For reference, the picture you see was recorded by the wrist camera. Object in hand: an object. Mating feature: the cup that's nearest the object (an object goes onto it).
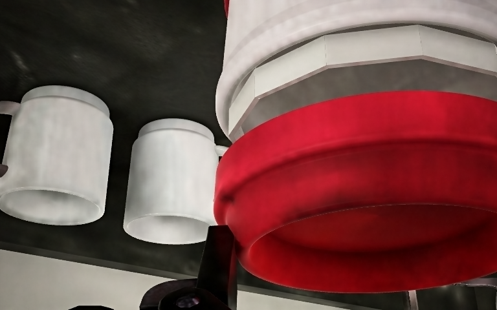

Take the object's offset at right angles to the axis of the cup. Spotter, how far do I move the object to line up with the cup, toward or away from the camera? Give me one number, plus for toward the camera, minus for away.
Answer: +4.9 mm
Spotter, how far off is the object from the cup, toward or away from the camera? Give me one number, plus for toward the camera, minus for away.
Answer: -4.9 mm
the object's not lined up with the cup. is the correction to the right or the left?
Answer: to the right
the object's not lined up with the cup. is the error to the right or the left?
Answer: to the left
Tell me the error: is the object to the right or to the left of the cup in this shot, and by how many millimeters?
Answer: To the left, 0.7 millimeters
